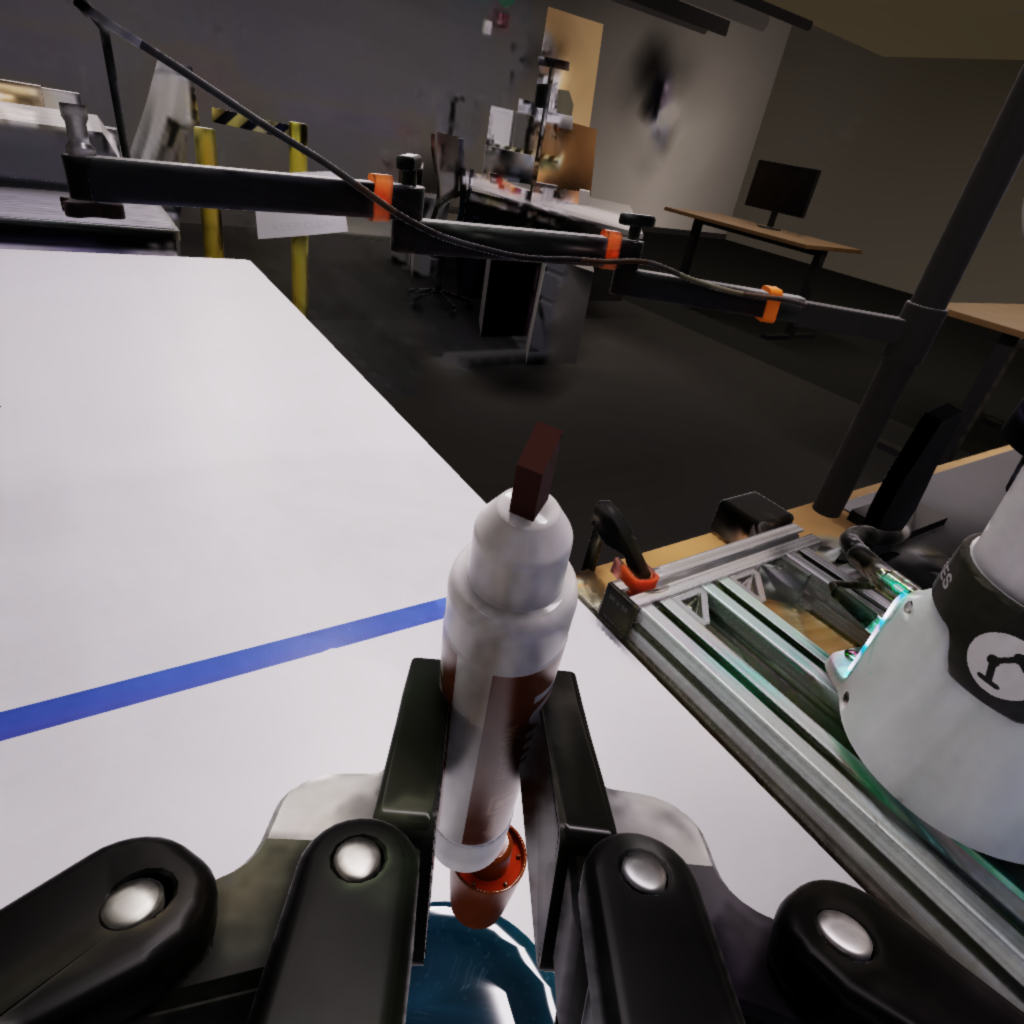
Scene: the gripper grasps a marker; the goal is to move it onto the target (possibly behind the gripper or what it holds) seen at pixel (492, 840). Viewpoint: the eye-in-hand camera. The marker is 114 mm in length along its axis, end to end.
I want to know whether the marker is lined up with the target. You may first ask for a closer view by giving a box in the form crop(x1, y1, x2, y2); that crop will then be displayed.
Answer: crop(360, 700, 580, 920)
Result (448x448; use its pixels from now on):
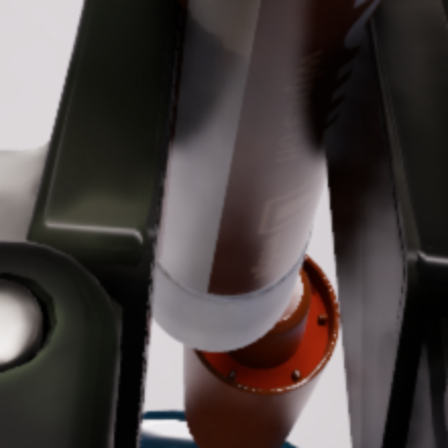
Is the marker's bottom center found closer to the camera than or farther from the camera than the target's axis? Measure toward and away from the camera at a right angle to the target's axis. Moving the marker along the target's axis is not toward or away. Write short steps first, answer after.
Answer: Bottom at (217, 264), target at (269, 286)
Gap along the axis ≈ 7.4 mm
Pushed straight on, it lands at (209, 300)
Its miss has a component of 29.2 px closer to the camera
Scale that way ≈ 8.31 px/mm
Offset = 29.2 / 8.31 = 3.5 mm
Answer: closer
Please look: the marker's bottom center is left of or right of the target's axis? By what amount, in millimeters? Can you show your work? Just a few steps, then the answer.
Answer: Bottom at (217, 264), target at (269, 286)
Gap along the axis ≈ 7.4 mm
Pushed straight on, it lands at (209, 300)
Its miss has a component of 54.8 px left
Scale that way ≈ 8.55 px/mm
Offset = 54.8 / 8.55 = 6.4 mm
Answer: left, 6.4 mm
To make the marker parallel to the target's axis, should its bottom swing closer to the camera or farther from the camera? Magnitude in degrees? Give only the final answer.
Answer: closer, 12°
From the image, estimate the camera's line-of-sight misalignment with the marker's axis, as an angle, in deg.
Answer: 19°
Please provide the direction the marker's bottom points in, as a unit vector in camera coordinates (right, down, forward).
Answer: [-0.12, 0.71, 0.69]
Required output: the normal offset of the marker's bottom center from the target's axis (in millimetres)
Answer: 7.3 mm
